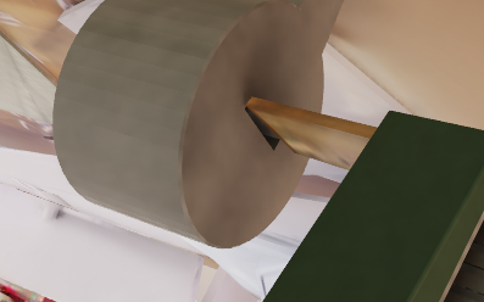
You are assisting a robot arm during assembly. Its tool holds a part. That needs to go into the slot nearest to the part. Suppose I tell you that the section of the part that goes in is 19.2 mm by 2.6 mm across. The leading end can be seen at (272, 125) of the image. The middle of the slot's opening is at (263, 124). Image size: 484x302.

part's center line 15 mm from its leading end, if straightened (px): (329, 140)
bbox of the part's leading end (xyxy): [245, 96, 297, 152]
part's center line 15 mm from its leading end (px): (316, 137)
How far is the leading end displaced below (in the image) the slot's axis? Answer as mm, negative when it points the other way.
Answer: -1
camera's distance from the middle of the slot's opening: 17.7 cm
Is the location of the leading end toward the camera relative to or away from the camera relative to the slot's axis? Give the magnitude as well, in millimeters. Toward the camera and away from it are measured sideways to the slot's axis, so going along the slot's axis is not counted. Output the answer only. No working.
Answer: 4 mm toward
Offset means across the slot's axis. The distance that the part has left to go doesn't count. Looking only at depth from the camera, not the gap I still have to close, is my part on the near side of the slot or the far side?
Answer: It's on the near side.
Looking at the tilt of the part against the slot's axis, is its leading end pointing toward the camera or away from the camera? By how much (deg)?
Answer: 19 degrees away
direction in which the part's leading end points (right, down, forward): [-0.72, -0.12, 0.69]
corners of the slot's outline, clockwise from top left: (251, 96), (279, 139), (273, 151), (244, 109)
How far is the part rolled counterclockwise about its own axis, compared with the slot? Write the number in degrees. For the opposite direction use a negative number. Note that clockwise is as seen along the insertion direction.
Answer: -1
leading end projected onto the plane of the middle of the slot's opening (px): (255, 120)
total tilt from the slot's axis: 19 degrees
